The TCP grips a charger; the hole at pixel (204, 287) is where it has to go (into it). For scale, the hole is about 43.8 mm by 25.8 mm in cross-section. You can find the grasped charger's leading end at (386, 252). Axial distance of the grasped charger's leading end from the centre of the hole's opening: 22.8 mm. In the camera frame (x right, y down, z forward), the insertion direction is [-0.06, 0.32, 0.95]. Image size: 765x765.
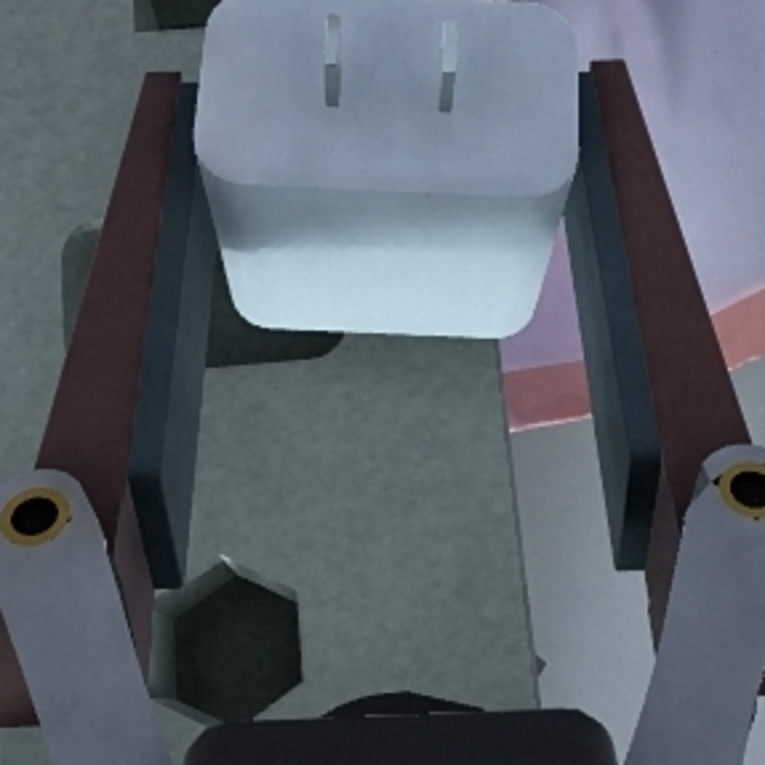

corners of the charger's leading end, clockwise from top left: (243, 166), (536, 180), (534, 342), (228, 328)
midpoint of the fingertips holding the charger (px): (388, 128)
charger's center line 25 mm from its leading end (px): (387, 181)
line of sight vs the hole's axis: 16°
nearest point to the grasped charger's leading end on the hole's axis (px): (188, 245)
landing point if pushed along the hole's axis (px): (384, 294)
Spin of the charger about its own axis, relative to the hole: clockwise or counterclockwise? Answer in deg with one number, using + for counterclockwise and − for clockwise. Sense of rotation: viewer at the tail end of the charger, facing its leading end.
-8
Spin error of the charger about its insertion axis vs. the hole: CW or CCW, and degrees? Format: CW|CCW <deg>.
CW 8
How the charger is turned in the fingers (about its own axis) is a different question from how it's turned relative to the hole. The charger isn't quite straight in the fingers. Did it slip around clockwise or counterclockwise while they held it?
It slipped around clockwise, 4 degrees.
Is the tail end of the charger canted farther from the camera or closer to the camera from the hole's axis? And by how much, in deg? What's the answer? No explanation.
5° farther
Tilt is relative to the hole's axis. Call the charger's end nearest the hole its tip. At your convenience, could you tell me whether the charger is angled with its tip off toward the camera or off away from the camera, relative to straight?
Toward
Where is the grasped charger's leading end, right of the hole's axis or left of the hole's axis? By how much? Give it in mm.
27.6 mm right
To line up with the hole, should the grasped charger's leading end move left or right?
left
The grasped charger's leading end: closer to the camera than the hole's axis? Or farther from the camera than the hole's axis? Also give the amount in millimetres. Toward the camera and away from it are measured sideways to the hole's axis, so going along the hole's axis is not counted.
5.9 mm closer
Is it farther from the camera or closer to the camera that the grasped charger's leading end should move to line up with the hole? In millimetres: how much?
5.9 mm farther
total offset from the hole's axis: 28.3 mm
